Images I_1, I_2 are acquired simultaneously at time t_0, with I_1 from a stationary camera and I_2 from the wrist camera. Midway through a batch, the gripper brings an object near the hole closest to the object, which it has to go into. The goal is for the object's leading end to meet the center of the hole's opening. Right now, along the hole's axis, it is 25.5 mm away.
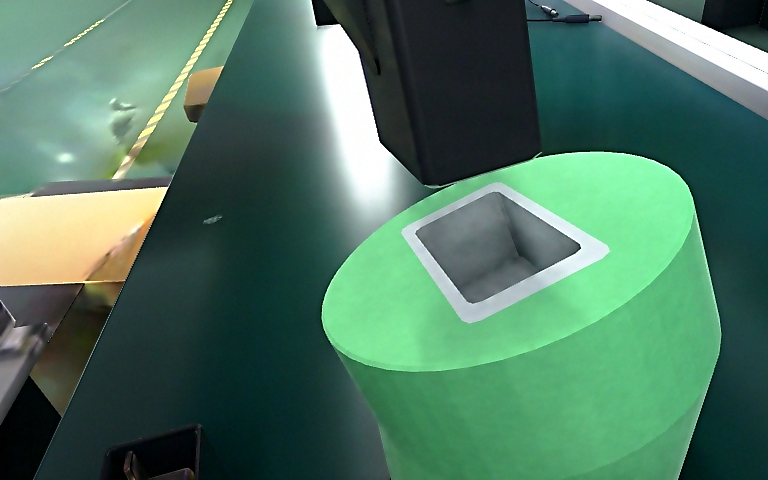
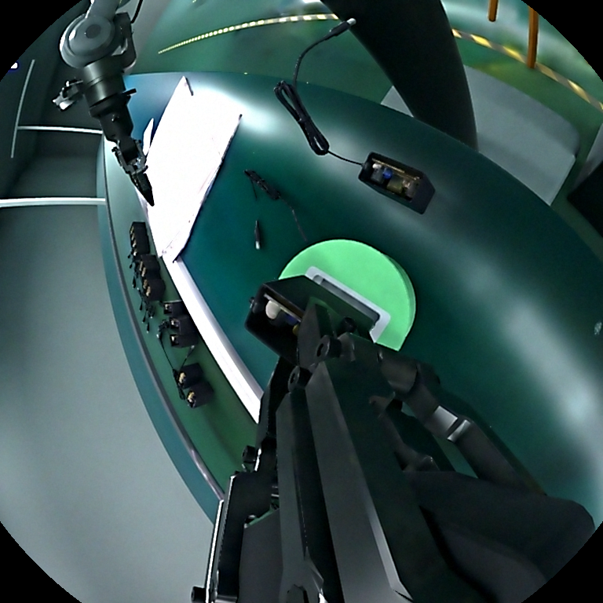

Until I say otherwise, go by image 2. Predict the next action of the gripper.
Swing the object's rear end 7° right and 8° toward the top of the picture, pivoting on its leading end. Then guide it straight in.
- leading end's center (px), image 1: [449, 150]
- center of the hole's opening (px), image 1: [485, 238]
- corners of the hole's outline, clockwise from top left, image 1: [413, 231], [495, 189], [586, 248], [471, 306]
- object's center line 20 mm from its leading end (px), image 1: [434, 67]
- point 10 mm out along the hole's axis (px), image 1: [472, 205]
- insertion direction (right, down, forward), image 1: [0.41, 0.83, 0.38]
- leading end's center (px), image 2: [327, 315]
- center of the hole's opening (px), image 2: [337, 311]
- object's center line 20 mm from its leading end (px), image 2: [312, 324]
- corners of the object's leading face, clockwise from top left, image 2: [302, 272], [376, 321], [352, 357], [284, 310]
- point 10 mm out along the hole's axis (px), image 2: [333, 313]
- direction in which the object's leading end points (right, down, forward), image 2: [0.45, -0.18, 0.87]
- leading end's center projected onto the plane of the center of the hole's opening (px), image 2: [337, 311]
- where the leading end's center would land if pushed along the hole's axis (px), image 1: [485, 238]
